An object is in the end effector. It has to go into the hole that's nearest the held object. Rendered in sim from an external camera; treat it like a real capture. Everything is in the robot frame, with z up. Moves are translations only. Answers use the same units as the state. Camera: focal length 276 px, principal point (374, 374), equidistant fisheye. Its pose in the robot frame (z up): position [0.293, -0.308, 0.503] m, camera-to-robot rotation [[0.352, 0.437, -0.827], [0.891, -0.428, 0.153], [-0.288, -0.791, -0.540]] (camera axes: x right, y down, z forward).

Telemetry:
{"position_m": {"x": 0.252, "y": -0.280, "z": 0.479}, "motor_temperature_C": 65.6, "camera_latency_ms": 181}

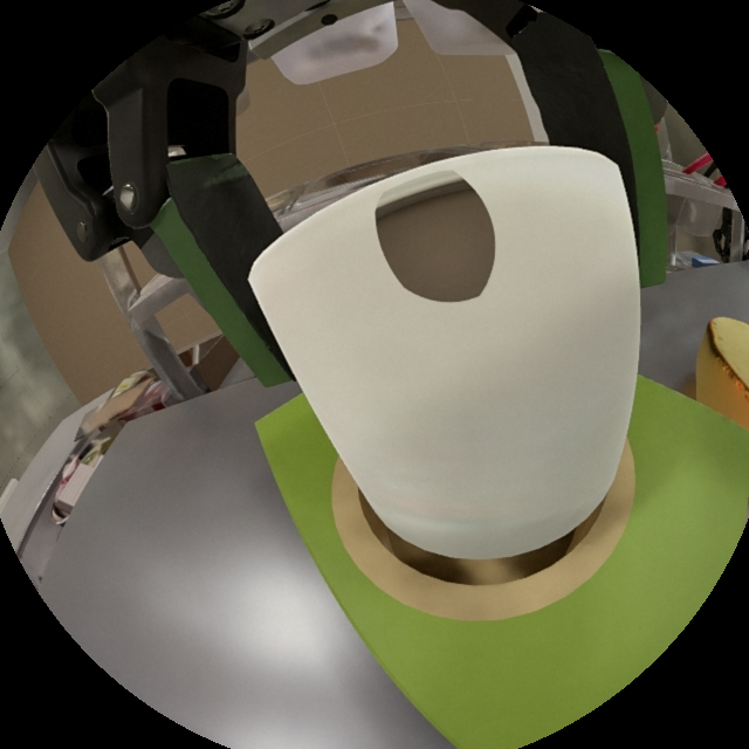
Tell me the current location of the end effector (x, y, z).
{"x": 0.252, "y": -0.280, "z": 0.479}
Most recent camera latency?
181 ms
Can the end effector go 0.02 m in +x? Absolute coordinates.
{"x": 0.272, "y": -0.280, "z": 0.479}
